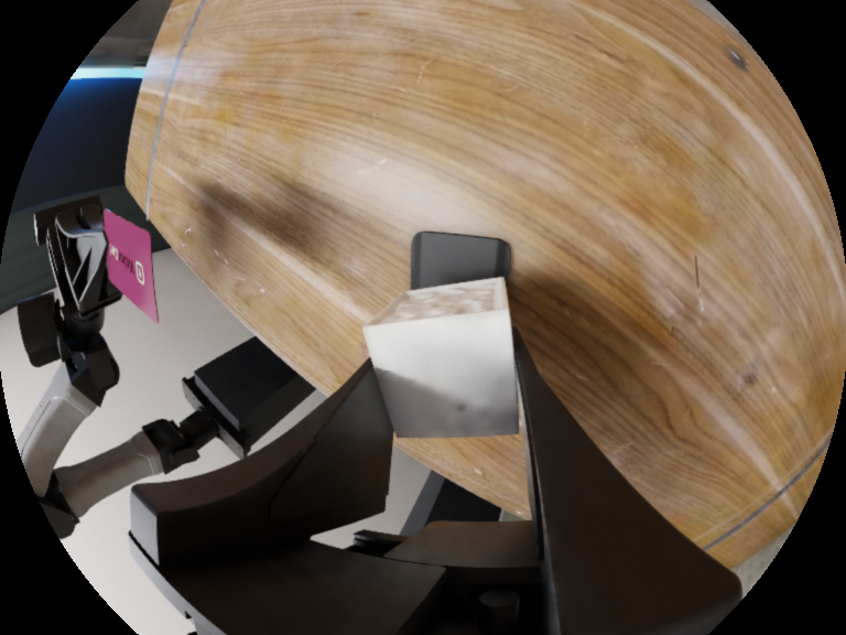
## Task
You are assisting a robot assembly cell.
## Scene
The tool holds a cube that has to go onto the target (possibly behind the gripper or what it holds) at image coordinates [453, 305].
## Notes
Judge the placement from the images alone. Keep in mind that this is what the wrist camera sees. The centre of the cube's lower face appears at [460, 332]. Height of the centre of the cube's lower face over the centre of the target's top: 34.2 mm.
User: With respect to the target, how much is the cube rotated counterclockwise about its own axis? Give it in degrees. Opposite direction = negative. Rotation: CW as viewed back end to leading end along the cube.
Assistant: 15
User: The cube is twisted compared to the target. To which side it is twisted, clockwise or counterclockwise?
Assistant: Counterclockwise
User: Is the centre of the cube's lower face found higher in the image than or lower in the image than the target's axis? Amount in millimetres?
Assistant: 2.1 mm lower
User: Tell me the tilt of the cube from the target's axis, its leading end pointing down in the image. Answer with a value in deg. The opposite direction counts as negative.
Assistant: 2
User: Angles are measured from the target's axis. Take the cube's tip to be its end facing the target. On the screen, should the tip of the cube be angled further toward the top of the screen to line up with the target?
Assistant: Yes
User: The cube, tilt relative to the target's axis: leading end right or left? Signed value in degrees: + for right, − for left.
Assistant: -7
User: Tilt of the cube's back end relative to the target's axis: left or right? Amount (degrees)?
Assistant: 7 degrees right
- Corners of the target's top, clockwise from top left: [418, 231], [501, 239], [483, 372], [414, 357]
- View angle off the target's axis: 24 degrees
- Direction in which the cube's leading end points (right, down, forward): [0.23, -0.33, 0.91]
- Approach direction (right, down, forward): [0.35, -0.35, 0.87]
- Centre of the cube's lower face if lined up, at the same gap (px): [436, 325]
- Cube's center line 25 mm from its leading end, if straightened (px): [447, 354]
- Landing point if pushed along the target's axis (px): [473, 310]
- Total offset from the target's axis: 13.6 mm
